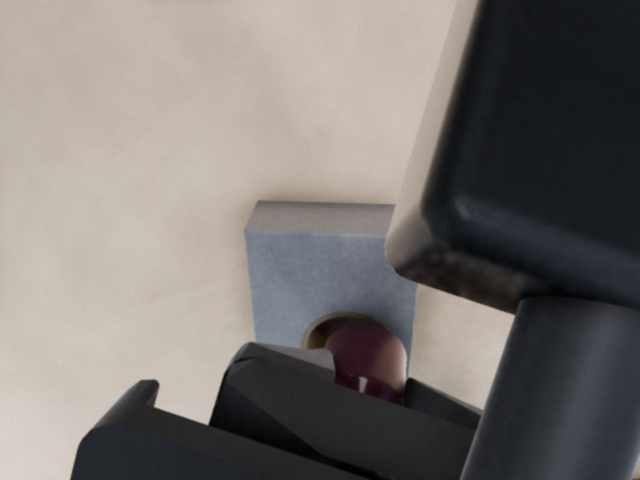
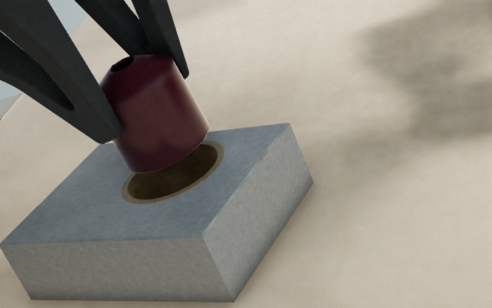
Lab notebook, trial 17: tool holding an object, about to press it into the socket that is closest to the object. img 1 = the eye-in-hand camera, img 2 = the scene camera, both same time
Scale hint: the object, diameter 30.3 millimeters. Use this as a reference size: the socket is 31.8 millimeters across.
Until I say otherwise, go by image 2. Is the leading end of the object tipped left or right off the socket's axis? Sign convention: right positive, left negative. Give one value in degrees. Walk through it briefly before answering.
Leading end at (168, 145)
30 mm back along its center line: (125, 69)
If it were straight, that would be at (130, 65)
The difference has a component of 6.1 px left
At about 3.18 px/mm, that's 6.1 / 3.18 = 1.9 mm
Its rear end leans asin(1.9 / 30) = 4° that way, so its leading end points right
Answer: 4
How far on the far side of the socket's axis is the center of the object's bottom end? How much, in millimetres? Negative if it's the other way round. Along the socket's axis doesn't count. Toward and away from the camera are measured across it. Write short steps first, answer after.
Image 2: leading end at (168, 145), socket at (172, 171)
Image 1: leading end at (364, 355), socket at (347, 349)
Let g be the gap along the axis, d the offset away from image 2's camera, and s the offset to the right in image 2
s ≈ 2.4 mm
In image 2 it looks 8.3 mm out along the axis: 0.92 g + 0.4 d = 8.3
In image 1 it looks 1.7 mm out along the axis: 0.67 g - 0.53 d + 0.52 s = 1.7
Solving: g = 6.1 mm, d = 6.8 mm
Answer: 6.8
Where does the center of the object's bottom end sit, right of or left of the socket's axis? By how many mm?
Right, 2.4 mm
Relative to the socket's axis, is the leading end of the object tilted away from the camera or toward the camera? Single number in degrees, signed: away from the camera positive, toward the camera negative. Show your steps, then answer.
Leading end at (168, 145)
30 mm back along its center line: (125, 69)
If it were straight, that would be at (130, 65)
The difference has a component of 0.8 px toward the camera
At about 0.93 px/mm, that's 0.8 / 0.93 = 0.9 mm
Its rear end leans asin(0.9 / 30) = 2° that way, so its leading end points away from the camera
Answer: 2
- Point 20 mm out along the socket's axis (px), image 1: (344, 388)
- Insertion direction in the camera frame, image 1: [0.10, -0.50, 0.86]
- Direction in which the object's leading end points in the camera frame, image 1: [0.16, -0.47, 0.87]
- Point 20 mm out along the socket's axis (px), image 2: (147, 118)
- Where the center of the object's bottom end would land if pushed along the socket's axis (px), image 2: (175, 160)
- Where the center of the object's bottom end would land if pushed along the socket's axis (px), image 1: (365, 344)
